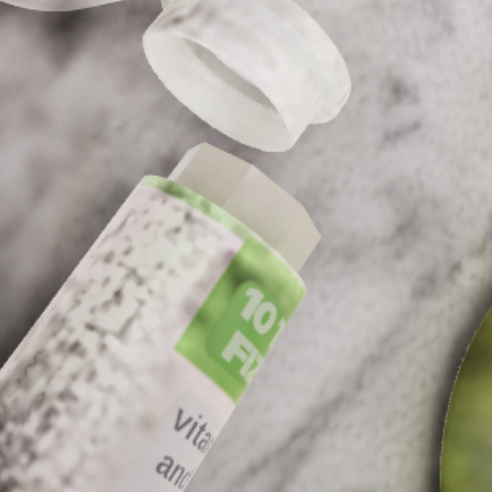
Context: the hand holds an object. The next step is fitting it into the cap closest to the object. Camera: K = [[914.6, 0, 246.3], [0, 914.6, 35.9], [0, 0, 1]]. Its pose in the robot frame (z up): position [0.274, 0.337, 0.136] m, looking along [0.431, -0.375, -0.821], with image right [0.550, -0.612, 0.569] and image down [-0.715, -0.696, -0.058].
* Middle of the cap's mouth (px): [215, 93]
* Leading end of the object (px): [253, 191]
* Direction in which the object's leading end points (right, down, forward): [0.56, -0.73, 0.39]
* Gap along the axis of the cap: 8 mm
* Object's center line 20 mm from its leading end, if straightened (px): [174, 303]
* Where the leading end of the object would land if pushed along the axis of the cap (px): [284, 148]
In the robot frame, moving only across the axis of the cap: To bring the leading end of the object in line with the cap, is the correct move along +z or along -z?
-z
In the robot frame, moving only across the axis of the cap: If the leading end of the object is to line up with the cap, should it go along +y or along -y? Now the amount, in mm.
12 mm +y
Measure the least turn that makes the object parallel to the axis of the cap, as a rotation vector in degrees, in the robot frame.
[0, 1, -1]
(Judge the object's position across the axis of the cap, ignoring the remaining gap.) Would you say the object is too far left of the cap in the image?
No
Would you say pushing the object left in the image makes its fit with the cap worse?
No
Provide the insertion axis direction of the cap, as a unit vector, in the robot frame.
[1.00, 0.00, 0.03]
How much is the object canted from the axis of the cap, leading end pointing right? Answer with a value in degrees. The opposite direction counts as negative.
-0.9
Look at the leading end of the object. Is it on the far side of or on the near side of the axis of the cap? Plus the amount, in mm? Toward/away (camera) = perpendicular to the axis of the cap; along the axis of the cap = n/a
1 mm to the far side
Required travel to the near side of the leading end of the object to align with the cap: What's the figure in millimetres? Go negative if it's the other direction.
1
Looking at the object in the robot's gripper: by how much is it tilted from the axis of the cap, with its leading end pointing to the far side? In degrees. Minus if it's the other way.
-1.3
